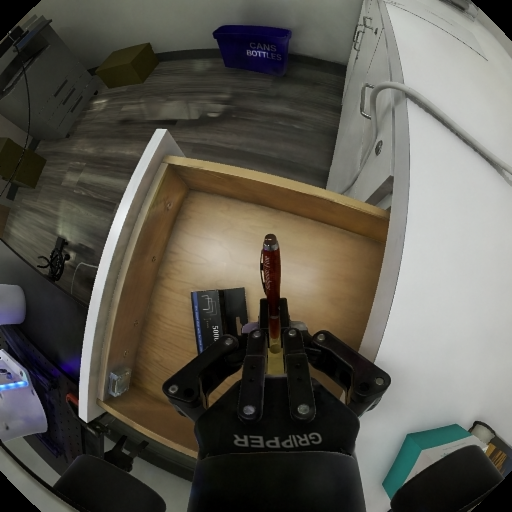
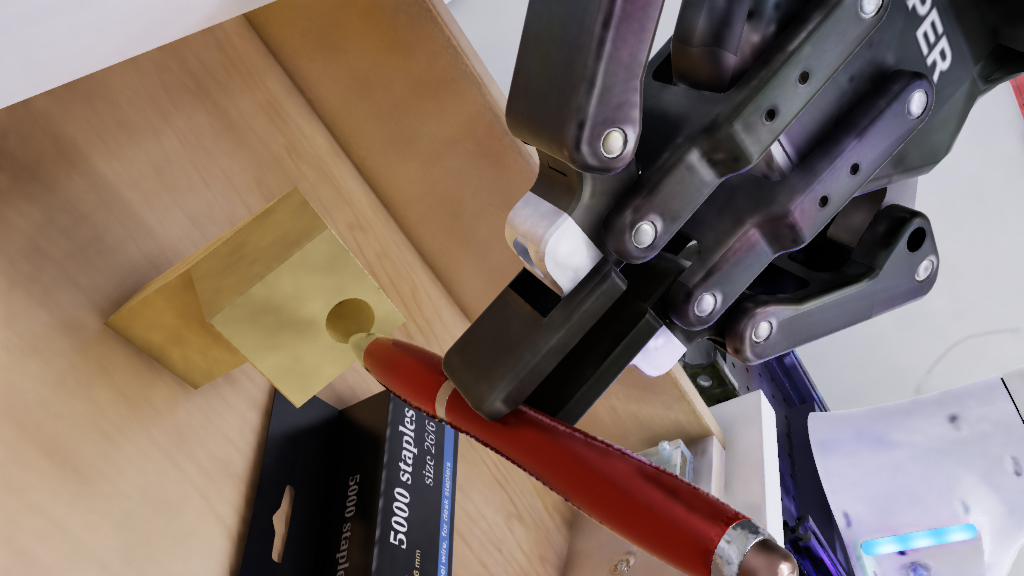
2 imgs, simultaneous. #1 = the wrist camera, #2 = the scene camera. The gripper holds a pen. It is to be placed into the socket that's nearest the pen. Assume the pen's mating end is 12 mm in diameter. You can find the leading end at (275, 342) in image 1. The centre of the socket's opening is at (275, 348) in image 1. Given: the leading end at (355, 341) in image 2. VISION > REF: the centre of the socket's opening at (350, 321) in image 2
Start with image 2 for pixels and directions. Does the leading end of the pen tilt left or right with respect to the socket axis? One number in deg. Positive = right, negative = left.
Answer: -10
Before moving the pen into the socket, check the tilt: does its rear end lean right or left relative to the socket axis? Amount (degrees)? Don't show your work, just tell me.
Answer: right, 10 degrees
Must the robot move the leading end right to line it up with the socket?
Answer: yes
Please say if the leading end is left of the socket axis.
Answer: yes
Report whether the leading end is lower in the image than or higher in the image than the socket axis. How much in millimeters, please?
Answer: lower, 1.5 mm
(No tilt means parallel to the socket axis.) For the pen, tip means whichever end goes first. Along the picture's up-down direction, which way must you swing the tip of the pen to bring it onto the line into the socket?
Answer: Upward
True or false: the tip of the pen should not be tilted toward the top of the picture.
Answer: False
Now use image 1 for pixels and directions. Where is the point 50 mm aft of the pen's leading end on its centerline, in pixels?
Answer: (273, 315)
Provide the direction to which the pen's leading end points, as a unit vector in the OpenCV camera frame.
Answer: [0.08, 0.77, 0.64]
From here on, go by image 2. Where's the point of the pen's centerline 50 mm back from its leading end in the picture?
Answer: (452, 396)
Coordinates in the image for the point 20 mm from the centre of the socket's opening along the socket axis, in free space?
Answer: (372, 353)
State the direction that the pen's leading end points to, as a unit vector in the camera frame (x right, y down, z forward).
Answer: [-0.57, -0.18, 0.80]
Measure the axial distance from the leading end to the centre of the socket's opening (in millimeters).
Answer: 8.9 mm
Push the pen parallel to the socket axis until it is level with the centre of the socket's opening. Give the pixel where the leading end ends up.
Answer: (346, 327)
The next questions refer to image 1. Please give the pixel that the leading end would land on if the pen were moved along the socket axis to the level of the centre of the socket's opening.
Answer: (275, 347)
